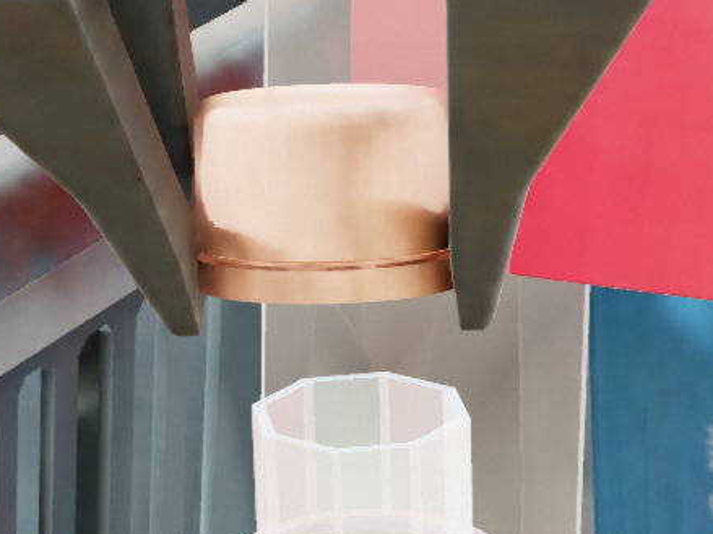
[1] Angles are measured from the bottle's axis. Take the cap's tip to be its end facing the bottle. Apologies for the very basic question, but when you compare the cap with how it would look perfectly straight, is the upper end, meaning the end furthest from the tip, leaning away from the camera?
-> Yes

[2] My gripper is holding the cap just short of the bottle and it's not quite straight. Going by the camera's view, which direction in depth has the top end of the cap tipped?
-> Away from the camera

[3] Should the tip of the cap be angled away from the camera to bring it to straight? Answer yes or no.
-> yes

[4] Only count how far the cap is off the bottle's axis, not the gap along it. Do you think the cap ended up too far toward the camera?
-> No

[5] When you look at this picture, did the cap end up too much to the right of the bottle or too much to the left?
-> left

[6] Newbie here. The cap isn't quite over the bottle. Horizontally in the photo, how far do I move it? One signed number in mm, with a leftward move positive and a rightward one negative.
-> -2.7 mm

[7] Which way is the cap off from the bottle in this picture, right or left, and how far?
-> Left, 2.7 mm
